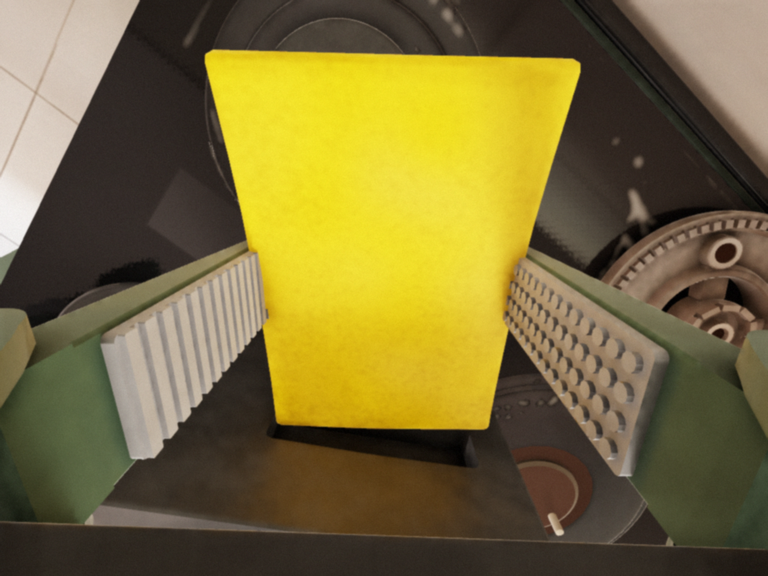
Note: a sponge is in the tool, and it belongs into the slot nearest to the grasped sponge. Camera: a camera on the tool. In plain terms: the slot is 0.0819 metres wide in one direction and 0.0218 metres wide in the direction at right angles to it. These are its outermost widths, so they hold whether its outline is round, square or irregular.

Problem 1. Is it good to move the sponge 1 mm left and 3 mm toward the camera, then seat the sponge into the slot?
No. Swing the sponge's tail end 7 deg right and 13 deg away from the camera, pivoting on its leading end. Then make that move, and push it straight in.
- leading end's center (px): (382, 409)
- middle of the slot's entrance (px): (374, 433)
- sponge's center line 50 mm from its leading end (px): (385, 304)
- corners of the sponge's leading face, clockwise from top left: (288, 388), (477, 392), (489, 433), (275, 428)
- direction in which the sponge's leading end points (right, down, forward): [-0.02, 0.86, 0.50]
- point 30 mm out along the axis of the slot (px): (387, 369)
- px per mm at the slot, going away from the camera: 1.7
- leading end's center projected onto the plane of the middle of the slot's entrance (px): (378, 429)
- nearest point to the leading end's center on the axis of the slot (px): (378, 413)
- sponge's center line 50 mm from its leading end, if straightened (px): (406, 292)
